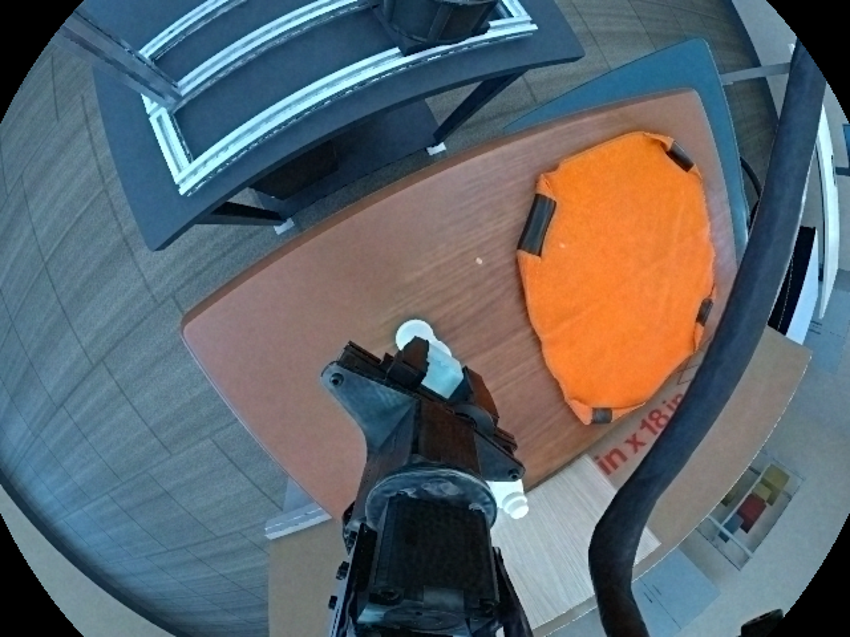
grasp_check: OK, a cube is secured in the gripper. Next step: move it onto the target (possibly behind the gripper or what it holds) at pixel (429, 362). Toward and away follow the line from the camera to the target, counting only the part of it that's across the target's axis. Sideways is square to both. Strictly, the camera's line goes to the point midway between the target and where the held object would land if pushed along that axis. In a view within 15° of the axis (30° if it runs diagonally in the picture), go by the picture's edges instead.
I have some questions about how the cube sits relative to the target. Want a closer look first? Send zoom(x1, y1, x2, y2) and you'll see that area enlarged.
zoom(370, 280, 510, 420)
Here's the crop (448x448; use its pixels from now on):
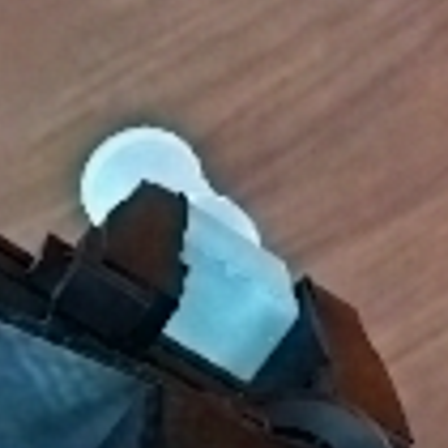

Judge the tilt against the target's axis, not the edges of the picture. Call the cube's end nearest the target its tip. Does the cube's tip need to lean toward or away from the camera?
It needs to lean toward the camera.

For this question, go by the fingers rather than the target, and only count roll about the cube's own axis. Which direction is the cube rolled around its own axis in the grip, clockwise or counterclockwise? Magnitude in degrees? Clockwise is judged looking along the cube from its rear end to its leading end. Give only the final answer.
Clockwise, 1 deg

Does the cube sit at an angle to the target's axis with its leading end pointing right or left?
Right

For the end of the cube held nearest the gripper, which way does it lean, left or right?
left

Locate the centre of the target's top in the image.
(189, 265)

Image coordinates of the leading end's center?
(196, 280)

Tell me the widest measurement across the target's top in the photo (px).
152 px

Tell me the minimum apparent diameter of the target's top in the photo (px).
135 px

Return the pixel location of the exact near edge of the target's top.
(153, 204)

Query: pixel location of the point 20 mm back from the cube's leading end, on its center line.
(200, 322)

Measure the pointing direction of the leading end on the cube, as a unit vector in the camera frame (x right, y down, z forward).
[-0.01, -0.22, 0.98]

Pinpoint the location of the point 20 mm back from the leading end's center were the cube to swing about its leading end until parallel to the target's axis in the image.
(224, 327)

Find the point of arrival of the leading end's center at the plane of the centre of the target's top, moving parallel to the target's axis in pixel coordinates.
(189, 266)
